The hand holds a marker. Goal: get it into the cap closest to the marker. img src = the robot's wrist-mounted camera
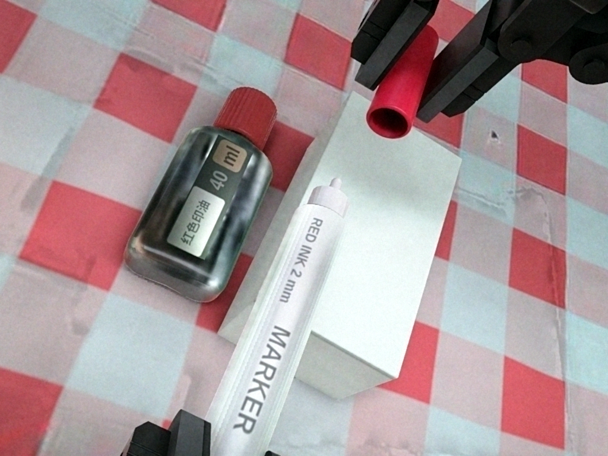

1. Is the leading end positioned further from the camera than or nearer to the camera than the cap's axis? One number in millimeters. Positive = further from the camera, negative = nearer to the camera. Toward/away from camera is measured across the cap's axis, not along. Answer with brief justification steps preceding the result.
Leading end at (338, 178), cap at (388, 123)
Gap along the axis ≈ 27.1 mm
Pushed straight in, it lands at (366, 110)
Its miss has a component of 4.5 px nearer to the camera
Scale that way ≈ 2.36 px/mm
Offset = 4.5 / 2.36 = 1.9 mm
Answer: -1.9
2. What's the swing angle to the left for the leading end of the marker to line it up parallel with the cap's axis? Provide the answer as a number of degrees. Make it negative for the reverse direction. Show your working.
Leading end at (338, 178)
50 mm back along its center line: (272, 342)
If it were straight, that would be at (271, 340)
The difference has a component of 1.2 px to the right
At about 4.34 px/mm, that's 1.2 / 4.34 = 0.3 mm
Its rear end leans asin(0.3 / 50) = 0° that way
Answer: 0
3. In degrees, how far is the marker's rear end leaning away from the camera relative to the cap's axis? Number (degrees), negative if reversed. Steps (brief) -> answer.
Leading end at (338, 178)
50 mm back along its center line: (272, 342)
If it were straight, that would be at (271, 340)
The difference has a component of 0.9 px further from the camera
At about 1.56 px/mm, that's 0.9 / 1.56 = 0.6 mm
Its rear end leans asin(0.6 / 50) = 1° that way, so its leading end points nearer to the camera
Answer: +1
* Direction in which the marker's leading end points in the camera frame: [0.33, -0.79, 0.51]
